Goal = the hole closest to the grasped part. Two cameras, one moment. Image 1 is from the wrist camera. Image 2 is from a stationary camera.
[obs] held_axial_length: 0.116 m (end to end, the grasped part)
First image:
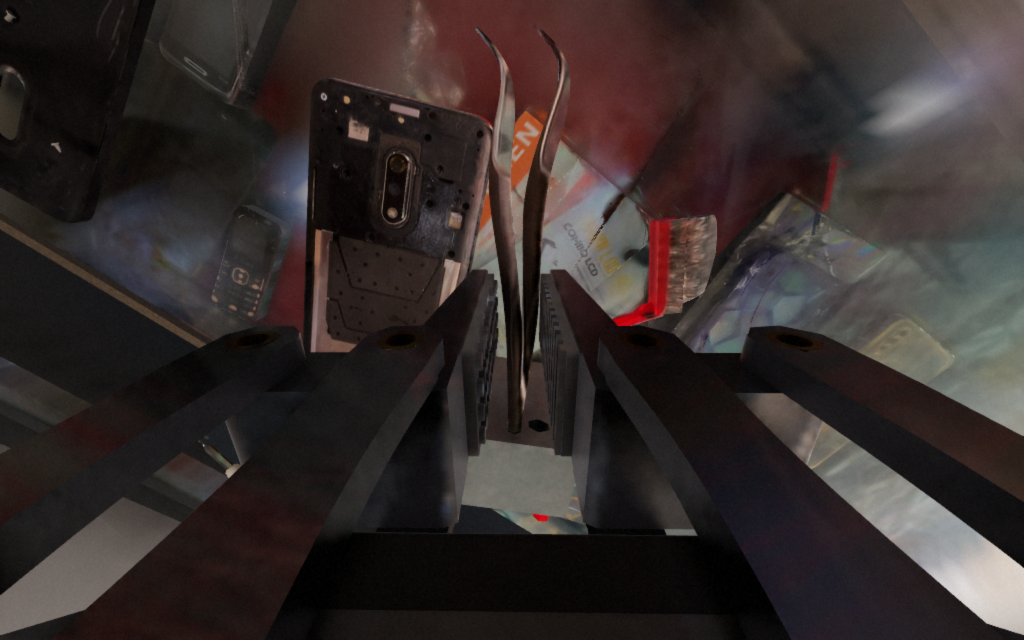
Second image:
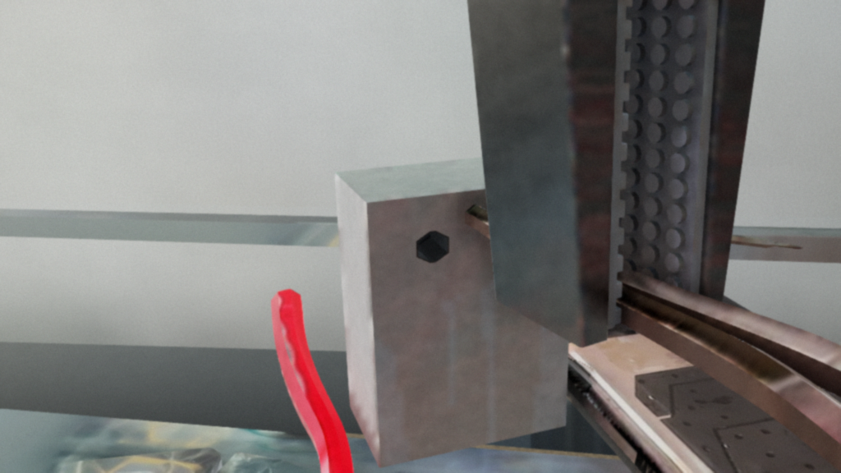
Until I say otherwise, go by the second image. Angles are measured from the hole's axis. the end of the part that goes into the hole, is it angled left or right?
left

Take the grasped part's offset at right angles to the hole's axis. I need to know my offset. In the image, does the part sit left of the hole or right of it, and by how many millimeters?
Right of it, 9.0 mm

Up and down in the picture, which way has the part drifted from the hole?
Up

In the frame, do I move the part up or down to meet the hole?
down
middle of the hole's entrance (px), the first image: [538, 425]
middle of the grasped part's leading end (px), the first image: [514, 429]
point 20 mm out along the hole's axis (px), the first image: [548, 378]
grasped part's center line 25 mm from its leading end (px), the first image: [516, 365]
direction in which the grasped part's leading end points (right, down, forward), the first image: [-0.03, 0.94, 0.33]
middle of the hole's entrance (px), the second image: [432, 246]
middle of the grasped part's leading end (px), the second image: [474, 216]
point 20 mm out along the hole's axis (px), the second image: [467, 277]
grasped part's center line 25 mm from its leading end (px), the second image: [540, 249]
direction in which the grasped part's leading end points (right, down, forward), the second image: [-0.43, -0.28, 0.86]
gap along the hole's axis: 1.5 mm
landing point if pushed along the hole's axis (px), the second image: [471, 214]
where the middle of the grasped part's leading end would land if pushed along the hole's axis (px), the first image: [513, 433]

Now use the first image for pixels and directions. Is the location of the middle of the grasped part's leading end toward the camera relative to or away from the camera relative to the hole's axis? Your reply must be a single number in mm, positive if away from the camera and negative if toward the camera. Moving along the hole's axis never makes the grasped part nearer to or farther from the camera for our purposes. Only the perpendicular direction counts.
-7.5
